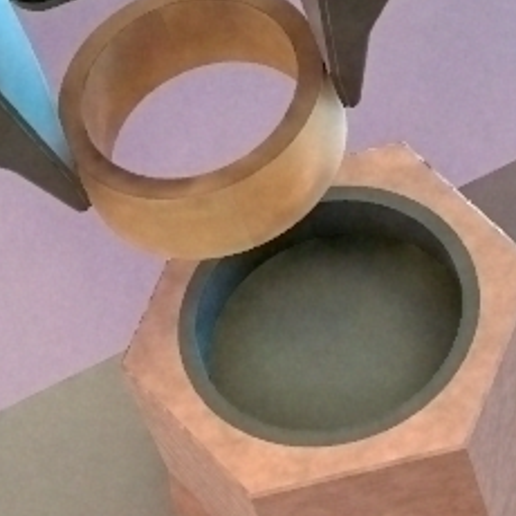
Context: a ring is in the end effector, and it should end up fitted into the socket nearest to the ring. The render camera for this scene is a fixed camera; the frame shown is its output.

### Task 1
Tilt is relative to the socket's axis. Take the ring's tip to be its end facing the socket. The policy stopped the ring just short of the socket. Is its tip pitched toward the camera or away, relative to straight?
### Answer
Its tip is pitched toward the camera.
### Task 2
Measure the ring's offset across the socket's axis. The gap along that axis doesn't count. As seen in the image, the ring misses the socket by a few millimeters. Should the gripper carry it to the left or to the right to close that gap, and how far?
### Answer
To the right, 7.1 mm
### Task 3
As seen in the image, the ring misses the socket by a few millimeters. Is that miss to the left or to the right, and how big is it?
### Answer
To the left, 7.1 mm
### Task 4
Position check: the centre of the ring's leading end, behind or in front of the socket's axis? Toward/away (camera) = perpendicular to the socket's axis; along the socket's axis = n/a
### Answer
behind
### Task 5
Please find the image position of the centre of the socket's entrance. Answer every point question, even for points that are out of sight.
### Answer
(328, 313)
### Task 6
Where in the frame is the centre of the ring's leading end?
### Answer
(216, 149)
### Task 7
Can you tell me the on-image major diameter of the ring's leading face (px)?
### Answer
270 px
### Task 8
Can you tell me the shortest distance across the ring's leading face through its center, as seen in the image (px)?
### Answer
208 px
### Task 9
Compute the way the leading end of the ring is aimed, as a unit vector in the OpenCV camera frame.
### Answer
[0.21, 0.53, 0.82]
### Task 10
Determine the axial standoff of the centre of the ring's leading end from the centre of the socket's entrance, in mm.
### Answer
27.0 mm
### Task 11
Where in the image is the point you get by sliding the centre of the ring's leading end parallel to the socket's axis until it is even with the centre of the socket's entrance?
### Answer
(253, 246)
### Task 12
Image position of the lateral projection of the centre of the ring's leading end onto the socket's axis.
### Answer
(292, 217)
